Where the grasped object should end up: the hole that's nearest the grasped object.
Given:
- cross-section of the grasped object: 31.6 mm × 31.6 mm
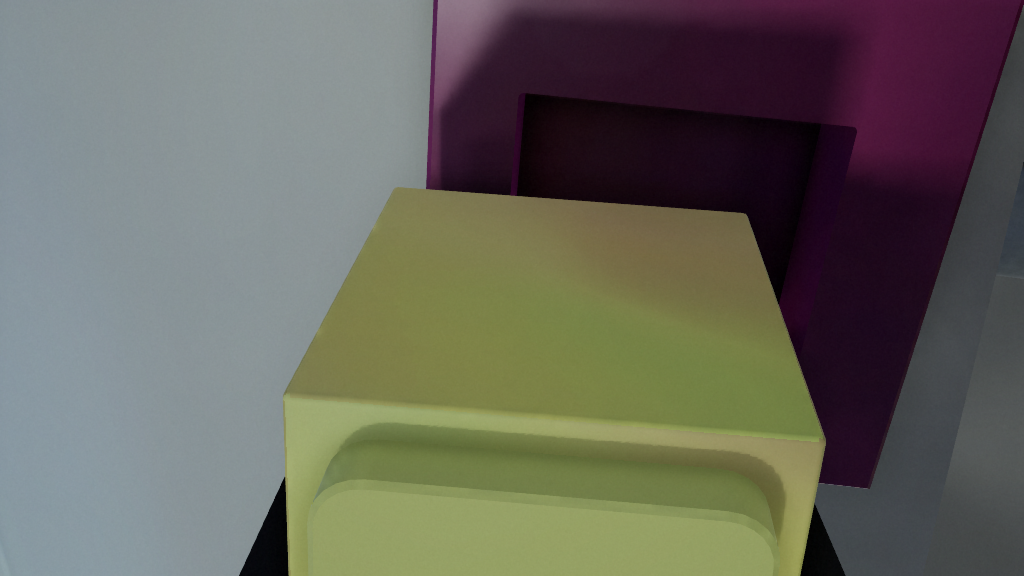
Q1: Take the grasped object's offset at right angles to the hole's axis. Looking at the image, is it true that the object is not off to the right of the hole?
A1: Yes
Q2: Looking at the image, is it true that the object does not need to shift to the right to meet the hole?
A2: No
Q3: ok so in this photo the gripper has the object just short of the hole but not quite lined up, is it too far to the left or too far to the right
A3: too far to the left
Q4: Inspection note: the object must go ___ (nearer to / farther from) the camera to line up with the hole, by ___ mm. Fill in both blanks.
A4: Nearer to, 2.7 mm
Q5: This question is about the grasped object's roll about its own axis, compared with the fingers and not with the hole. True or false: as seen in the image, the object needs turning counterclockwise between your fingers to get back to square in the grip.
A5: True
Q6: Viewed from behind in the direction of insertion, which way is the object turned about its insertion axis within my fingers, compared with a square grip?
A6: Clockwise
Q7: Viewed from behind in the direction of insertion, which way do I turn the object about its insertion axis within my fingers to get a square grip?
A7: Anticlockwise
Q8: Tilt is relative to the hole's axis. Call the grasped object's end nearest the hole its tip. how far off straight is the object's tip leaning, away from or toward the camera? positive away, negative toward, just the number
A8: +7°
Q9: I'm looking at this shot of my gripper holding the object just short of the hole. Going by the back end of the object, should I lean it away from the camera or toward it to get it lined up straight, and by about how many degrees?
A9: Away from the camera, 7°
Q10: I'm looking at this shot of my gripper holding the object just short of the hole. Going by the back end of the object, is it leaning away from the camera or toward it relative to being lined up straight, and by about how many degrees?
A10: Toward the camera, 7°
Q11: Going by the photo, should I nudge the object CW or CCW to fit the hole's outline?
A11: Nudge it 2° CW.
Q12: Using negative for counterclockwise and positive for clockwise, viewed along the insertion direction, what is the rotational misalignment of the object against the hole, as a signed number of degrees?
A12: -2°
